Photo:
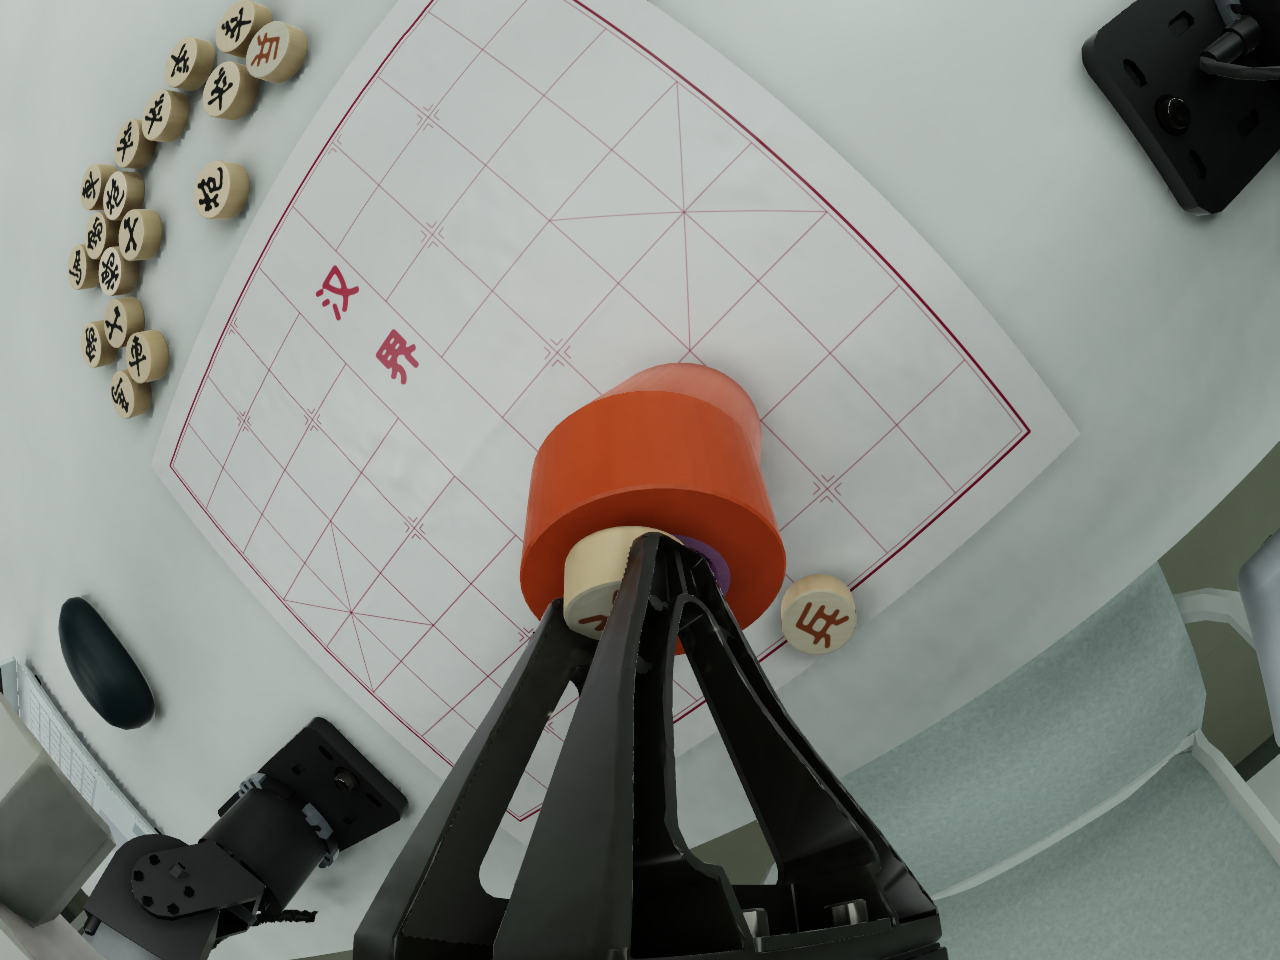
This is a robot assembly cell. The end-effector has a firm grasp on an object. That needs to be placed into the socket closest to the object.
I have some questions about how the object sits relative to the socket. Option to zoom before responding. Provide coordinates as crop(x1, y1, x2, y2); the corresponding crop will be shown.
crop(440, 450, 790, 800)
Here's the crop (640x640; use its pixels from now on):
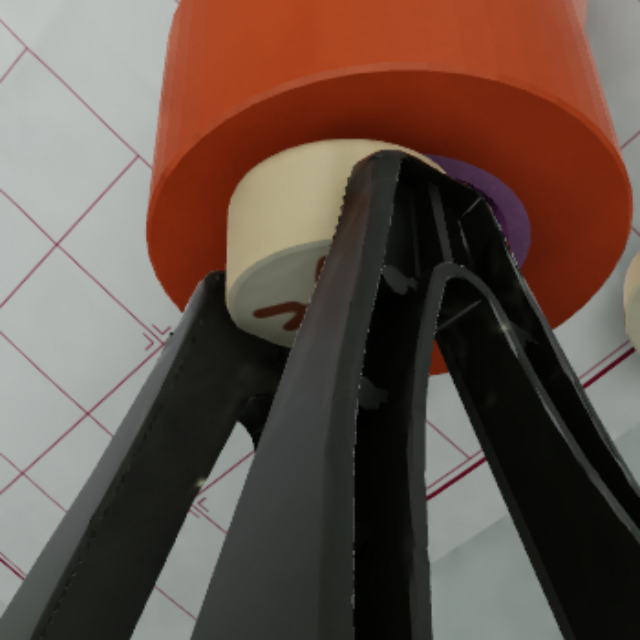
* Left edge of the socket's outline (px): [274, 257]
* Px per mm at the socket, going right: 8.6
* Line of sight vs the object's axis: 54.5 degrees
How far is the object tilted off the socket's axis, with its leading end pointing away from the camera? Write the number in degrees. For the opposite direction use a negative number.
-6.0
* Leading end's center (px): [344, 206]
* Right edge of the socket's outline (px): [509, 241]
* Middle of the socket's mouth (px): [392, 250]
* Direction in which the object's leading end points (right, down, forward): [-0.05, -0.73, 0.68]
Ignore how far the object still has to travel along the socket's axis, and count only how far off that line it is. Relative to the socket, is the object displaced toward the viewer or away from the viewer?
Toward the viewer
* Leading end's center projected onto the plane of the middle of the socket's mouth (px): [343, 184]
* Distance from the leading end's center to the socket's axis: 12.9 mm
